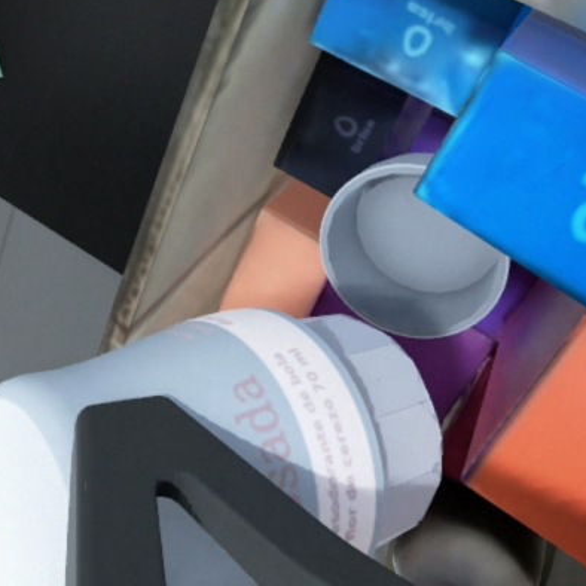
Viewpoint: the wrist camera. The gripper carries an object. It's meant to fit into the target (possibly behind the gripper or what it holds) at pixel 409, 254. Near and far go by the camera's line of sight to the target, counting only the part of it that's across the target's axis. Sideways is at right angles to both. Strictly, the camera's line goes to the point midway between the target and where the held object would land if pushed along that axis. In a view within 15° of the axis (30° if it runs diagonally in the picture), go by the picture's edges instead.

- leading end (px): (350, 424)
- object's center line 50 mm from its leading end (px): (146, 490)
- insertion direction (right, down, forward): [0.45, -0.37, 0.81]
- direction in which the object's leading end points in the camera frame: [0.79, -0.08, 0.60]
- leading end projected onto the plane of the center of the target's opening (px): (431, 274)
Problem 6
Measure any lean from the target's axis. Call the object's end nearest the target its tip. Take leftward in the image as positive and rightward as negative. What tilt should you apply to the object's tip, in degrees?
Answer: 29°
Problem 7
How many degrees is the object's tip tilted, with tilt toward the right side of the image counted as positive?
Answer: 29°
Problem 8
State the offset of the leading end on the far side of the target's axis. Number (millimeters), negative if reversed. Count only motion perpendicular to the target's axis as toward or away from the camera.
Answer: 2.0
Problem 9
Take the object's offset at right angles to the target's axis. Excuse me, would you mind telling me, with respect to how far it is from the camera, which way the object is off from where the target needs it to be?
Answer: Too far from the camera
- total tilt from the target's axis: 29°
